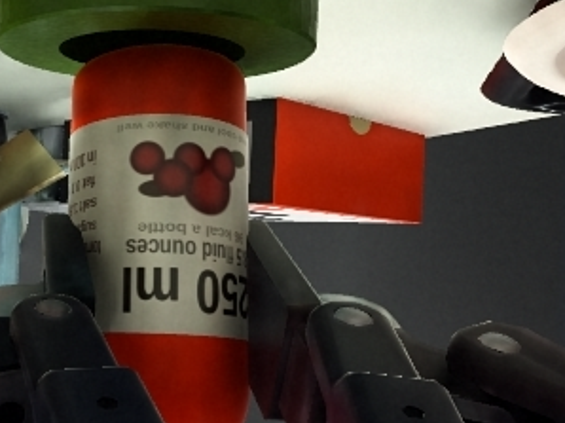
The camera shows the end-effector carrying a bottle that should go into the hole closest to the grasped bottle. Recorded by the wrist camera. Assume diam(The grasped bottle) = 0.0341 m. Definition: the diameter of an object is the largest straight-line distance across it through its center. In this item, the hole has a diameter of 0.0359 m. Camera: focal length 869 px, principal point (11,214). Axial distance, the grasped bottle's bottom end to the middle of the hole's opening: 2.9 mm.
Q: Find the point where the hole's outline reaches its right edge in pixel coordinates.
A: (245,54)

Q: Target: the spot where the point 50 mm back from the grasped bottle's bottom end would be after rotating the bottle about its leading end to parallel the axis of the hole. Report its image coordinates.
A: (144,323)

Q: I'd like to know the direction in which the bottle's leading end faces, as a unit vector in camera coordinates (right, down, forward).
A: [0.04, -0.98, 0.20]

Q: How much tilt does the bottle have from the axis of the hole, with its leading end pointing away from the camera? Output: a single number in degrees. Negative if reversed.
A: 10

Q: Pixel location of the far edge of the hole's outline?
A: (150,71)

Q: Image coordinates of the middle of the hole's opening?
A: (150,52)

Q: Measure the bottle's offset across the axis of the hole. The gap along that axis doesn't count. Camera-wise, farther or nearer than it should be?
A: Farther

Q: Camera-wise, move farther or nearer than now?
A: Nearer

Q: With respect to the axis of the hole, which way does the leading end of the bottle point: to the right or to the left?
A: Left

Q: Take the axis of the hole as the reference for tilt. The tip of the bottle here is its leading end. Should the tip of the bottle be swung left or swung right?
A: It should be swung right.

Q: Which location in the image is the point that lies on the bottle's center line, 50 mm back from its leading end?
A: (155,324)

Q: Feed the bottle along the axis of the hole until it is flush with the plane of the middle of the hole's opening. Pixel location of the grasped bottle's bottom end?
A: (158,56)

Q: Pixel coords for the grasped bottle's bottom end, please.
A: (157,71)

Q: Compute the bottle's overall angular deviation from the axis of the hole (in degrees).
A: 10°
